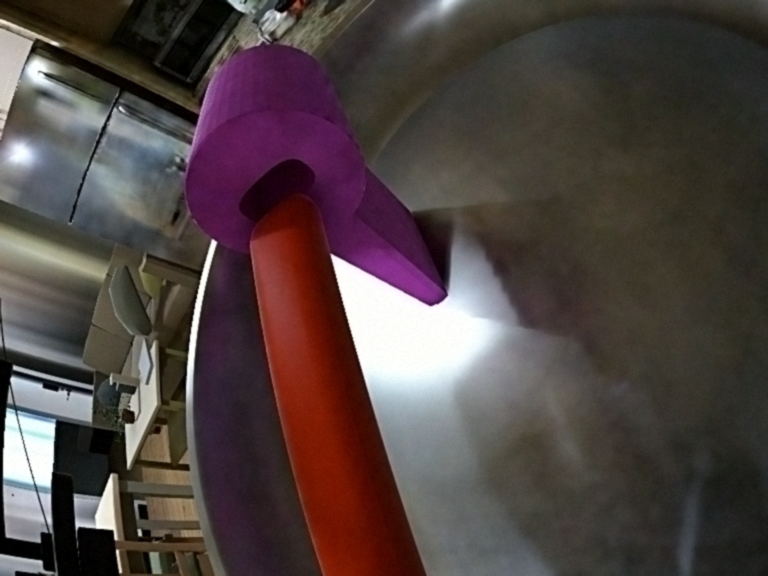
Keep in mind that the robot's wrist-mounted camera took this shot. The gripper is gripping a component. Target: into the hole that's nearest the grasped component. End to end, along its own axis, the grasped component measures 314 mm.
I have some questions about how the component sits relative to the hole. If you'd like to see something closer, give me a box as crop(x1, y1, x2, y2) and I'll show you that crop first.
crop(110, 60, 450, 400)
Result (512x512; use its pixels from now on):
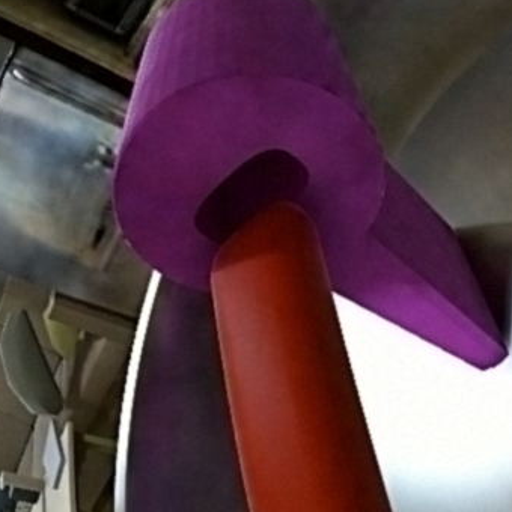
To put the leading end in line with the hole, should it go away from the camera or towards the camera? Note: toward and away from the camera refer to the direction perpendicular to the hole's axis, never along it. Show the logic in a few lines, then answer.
Leading end at (257, 227), hole at (250, 199)
Gap along the axis ≈ 0.6 mm
Pushed straight in, it lands at (257, 224)
Its miss has a component of 25.3 px away from the camera
Scale that way ≈ 5.45 px/mm
Offset = 25.3 / 5.45 = 4.6 mm
=> towards
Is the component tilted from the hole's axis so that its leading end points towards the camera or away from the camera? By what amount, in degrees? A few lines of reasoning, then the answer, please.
If it were straight, the component would be seen about 40° from end-on
It's seen about 42° from end-on
Its rear end leans 42 - 40 = 2° away from the camera, so its leading end points towards the camera
=> towards, 2 degrees
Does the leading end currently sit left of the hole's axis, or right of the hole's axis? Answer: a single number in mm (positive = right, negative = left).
+0.6
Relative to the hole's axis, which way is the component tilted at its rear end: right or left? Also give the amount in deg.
right, 2 degrees
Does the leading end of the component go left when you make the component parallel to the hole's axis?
no
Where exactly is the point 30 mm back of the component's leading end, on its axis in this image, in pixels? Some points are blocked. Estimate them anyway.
(293, 406)
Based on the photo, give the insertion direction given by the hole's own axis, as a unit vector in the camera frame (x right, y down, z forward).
[-0.26, -0.78, 0.57]
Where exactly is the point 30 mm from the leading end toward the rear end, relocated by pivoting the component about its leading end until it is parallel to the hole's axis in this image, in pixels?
(282, 404)
